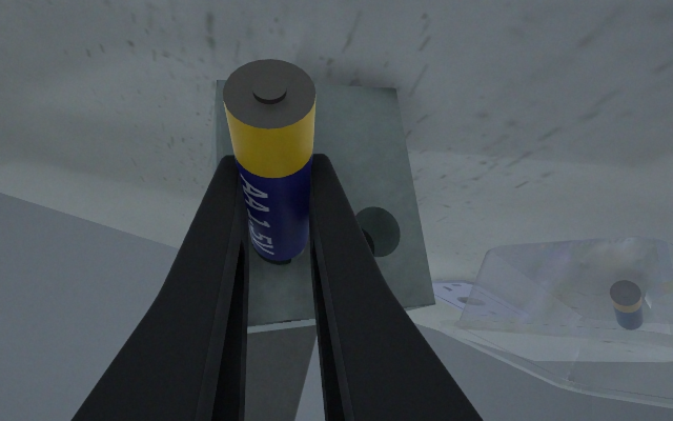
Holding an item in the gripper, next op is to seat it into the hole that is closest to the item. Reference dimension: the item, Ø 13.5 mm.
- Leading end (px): (280, 234)
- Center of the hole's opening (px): (279, 237)
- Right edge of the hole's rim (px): (307, 239)
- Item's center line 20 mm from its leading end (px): (277, 191)
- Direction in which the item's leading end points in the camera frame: [-0.08, 0.48, 0.87]
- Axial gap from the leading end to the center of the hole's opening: 10 mm
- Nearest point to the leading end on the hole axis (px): (287, 226)
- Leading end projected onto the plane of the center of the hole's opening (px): (273, 244)
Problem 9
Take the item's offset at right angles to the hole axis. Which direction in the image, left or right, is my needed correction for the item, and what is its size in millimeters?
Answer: Right, 2 mm
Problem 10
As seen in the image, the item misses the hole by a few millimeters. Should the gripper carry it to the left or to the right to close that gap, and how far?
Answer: To the right, 2 mm
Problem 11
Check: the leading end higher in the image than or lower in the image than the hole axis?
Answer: Lower
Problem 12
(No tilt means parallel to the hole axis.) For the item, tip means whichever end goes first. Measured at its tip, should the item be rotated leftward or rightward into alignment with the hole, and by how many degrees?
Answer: Leftward, 12°
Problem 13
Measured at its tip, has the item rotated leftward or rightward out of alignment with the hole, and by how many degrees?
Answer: Rightward, 12°
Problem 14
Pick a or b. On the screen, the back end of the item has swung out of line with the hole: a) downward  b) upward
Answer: b
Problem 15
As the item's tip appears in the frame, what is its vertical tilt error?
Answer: Tip tilted down
